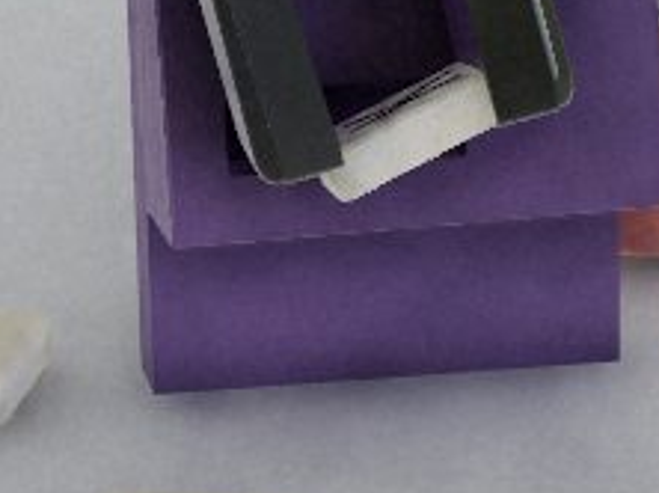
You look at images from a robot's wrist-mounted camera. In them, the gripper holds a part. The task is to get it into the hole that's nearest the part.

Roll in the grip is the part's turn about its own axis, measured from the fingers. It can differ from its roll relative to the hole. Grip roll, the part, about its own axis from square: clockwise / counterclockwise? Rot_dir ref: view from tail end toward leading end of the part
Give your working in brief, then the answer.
Across its leading end, its midline runs from (313, 165) to (498, 67)
Square in the fingers, that would run from (305, 145) to (506, 87)
So it's rolled about 12° counterclockwise
Answer: counterclockwise
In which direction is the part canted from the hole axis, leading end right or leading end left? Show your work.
Leading end at (405, 116)
10 mm back along its center line: (417, 123)
If it were straight, that would be at (421, 129)
The difference has a component of 4.3 px left
At about 11.05 px/mm, that's 4.3 / 11.05 = 0.4 mm
Its tail end leans asin(0.4 / 10) = 2° that way, so its leading end points right
Answer: right
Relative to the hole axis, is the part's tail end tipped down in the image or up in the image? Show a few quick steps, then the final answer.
Leading end at (405, 116)
10 mm back along its center line: (417, 123)
If it were straight, that would be at (421, 129)
The difference has a component of 5.8 px up in the image
At about 11.03 px/mm, that's 5.8 / 11.03 = 0.5 mm
Its tail end leans asin(0.5 / 10) = 3° that way, so its leading end points down in the image
Answer: up
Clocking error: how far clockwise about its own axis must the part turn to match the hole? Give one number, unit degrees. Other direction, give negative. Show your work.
Across its leading end, its midline runs from (313, 165) to (498, 67)
Matched to the hole, that would run from (301, 125) to (510, 108)
So it's rolled about 23° counterclockwise
Answer: 23
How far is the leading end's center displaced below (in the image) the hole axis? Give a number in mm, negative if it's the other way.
-1.1
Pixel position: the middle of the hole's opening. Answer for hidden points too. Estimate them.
(345, 126)
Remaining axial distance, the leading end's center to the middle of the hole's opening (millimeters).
Unclear from nearly end-on: roughly 0 to 11 mm. A side view would settle it.
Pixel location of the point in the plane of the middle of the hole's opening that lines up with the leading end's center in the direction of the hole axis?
(402, 113)
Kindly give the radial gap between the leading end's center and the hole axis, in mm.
5.4 mm
